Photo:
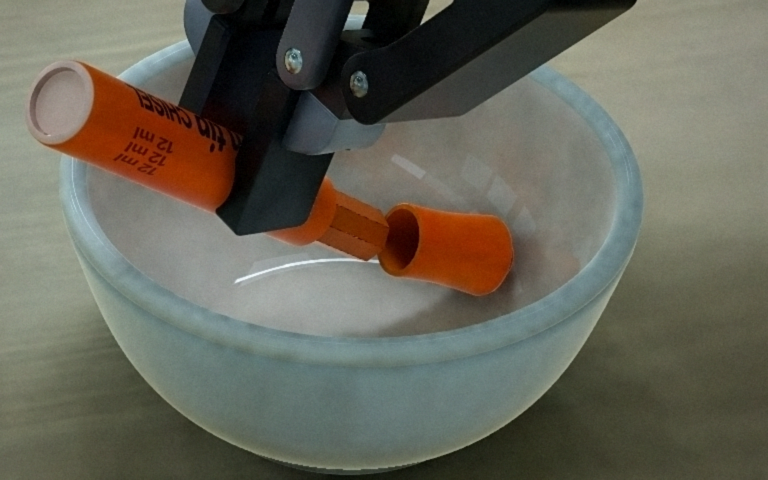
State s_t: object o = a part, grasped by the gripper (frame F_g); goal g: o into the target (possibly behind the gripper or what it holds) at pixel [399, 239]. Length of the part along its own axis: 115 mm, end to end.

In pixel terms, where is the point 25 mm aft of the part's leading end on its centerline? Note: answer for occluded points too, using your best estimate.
[307, 209]

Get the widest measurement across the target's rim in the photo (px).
63

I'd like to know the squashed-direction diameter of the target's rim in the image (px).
39

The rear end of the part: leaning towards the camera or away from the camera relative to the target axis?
towards

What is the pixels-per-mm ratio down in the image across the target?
4.2

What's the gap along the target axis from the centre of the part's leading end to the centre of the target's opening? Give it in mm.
5.6 mm

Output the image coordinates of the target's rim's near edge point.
[418, 243]

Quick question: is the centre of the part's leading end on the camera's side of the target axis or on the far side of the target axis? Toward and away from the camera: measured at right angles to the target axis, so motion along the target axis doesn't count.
far side

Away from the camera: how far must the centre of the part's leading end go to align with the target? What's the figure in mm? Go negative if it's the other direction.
-6.1

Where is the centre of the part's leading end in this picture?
[365, 234]

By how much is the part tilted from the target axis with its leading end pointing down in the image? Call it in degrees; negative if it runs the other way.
7

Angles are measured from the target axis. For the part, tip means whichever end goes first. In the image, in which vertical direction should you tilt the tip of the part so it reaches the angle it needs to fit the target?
Up

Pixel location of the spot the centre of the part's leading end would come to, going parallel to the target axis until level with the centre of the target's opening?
[383, 237]
